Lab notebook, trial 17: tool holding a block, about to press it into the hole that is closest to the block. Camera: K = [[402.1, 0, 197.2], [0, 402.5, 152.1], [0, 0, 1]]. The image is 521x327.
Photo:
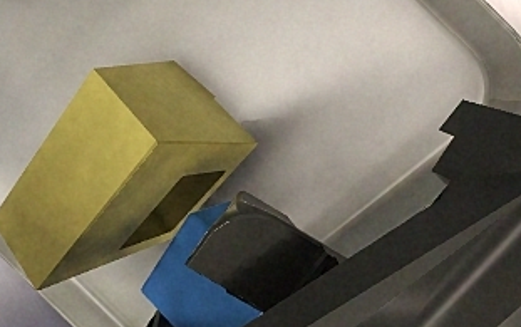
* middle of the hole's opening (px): x=176, y=207
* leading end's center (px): x=187, y=241
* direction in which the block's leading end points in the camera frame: [-0.72, -0.58, 0.37]
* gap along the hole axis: 15.4 mm
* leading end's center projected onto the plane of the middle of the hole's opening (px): x=163, y=212

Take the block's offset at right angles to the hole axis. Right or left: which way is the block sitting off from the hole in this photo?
left

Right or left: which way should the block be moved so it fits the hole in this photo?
right

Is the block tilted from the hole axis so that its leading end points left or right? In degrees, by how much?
left, 8°

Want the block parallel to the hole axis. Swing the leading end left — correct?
no

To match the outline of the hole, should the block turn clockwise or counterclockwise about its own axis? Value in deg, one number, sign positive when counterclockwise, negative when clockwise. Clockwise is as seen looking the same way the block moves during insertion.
0

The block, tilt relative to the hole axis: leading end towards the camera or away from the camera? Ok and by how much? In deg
away, 5°

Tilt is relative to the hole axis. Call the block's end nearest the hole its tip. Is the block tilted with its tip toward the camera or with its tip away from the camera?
It's tilted 5° with its tip away from the camera.

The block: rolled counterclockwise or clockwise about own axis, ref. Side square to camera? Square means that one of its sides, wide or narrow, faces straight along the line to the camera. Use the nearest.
counterclockwise

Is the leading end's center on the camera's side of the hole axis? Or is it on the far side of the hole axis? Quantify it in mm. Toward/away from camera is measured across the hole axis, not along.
Can't tell exactly from this view: somewhere between 9.0 mm to the camera's side and 3.0 mm to the far side. A closer look or another angle would help.
